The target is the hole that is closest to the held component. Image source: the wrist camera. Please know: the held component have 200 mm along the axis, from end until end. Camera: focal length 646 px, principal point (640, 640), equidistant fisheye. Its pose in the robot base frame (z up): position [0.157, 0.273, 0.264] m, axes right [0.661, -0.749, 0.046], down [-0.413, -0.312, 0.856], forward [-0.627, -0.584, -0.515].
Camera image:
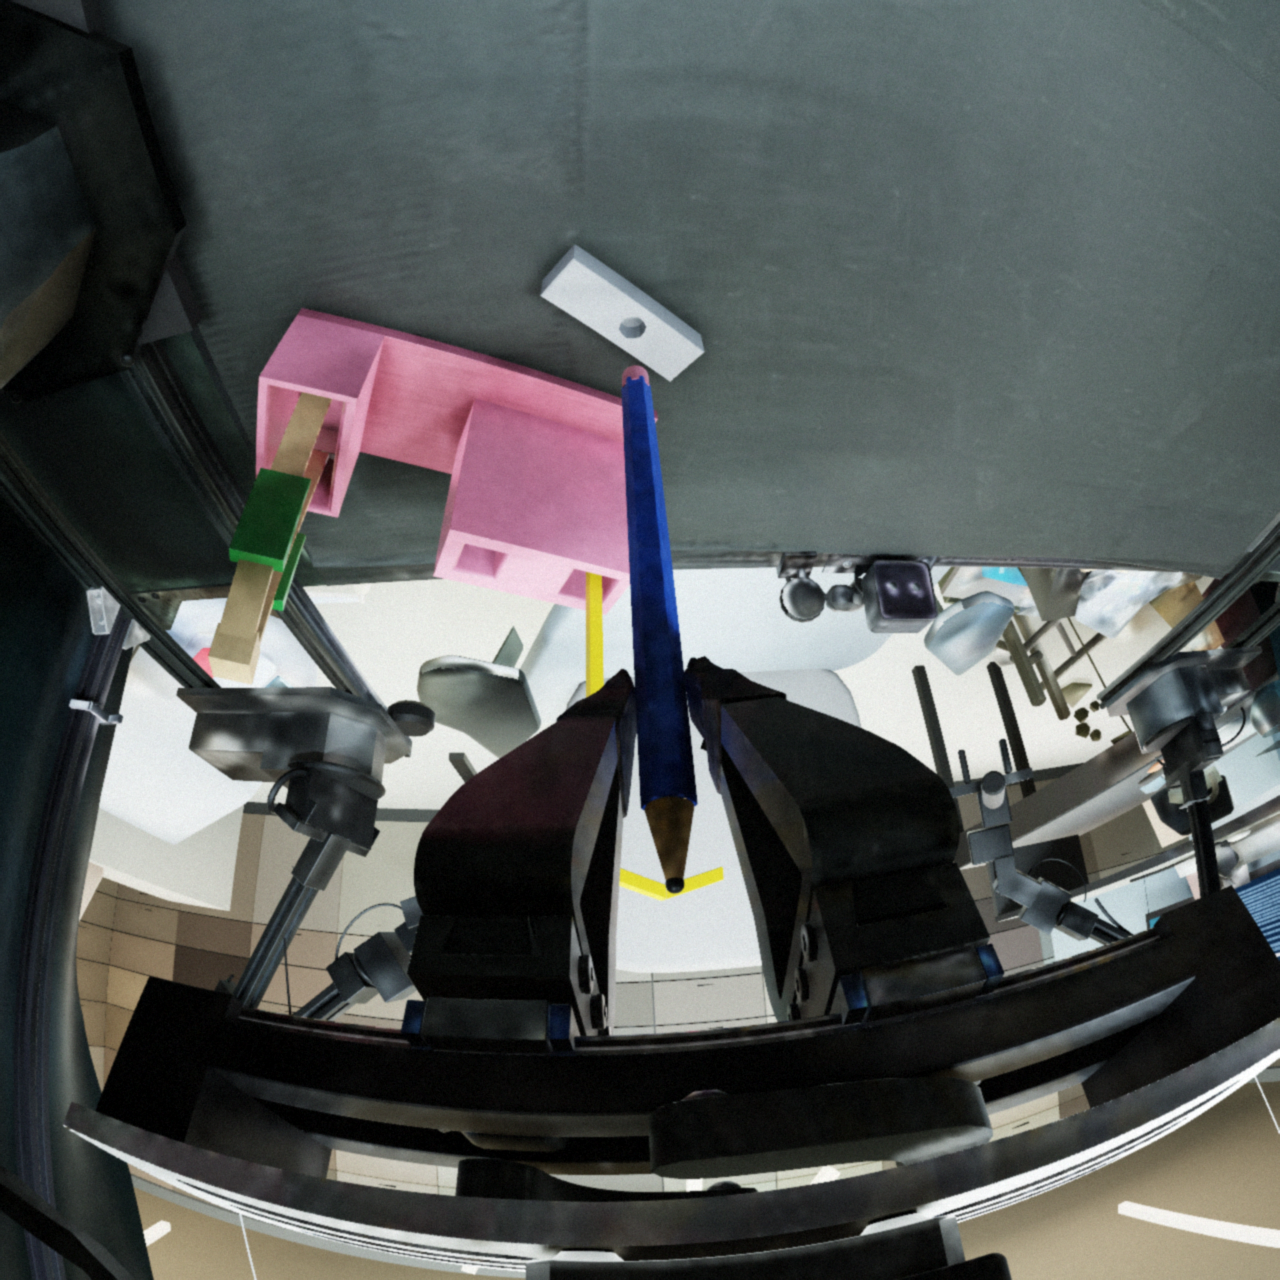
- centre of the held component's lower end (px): (635, 376)
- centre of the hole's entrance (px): (632, 327)
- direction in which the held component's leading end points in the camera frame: [-0.04, -0.76, 0.65]
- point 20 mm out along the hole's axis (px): (634, 352)

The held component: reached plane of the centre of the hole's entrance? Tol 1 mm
no
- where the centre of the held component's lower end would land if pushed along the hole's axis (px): (631, 332)
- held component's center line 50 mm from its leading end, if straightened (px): (640, 459)

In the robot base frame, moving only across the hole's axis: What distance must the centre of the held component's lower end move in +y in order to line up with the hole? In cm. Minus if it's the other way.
0.15

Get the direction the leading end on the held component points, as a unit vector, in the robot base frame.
[-0.12, -0.11, -0.99]

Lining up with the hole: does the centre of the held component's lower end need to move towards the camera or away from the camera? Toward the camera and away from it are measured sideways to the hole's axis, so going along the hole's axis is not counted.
towards

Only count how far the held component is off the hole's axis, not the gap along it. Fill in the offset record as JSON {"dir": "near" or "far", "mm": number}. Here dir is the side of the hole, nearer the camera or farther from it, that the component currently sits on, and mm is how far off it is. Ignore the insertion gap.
{"dir": "far", "mm": 2.6}

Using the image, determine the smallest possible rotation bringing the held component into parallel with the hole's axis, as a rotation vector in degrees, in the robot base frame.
[6, -7, 0]

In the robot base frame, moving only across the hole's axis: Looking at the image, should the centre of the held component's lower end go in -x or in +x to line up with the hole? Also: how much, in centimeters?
+x, 0.22 cm

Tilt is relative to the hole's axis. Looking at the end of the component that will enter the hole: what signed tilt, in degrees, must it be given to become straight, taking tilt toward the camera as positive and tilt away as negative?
10°

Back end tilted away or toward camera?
toward
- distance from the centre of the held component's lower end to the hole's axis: 0.27 cm
